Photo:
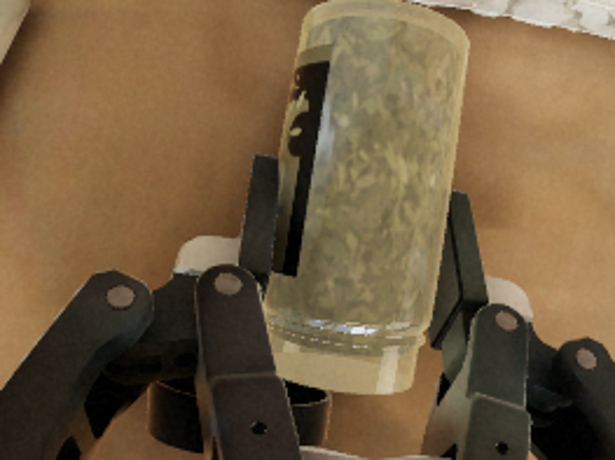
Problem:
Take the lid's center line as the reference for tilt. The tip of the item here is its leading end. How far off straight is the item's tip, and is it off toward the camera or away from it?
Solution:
4°, away from the camera
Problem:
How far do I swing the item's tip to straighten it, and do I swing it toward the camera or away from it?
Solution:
4°, toward the camera
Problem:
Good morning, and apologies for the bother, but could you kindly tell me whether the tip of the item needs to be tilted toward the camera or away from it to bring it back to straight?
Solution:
Toward
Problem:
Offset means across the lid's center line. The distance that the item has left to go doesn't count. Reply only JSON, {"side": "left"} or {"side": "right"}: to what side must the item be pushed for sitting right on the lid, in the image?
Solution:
{"side": "left"}
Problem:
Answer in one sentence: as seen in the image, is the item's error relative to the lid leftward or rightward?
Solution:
Its error is rightward.
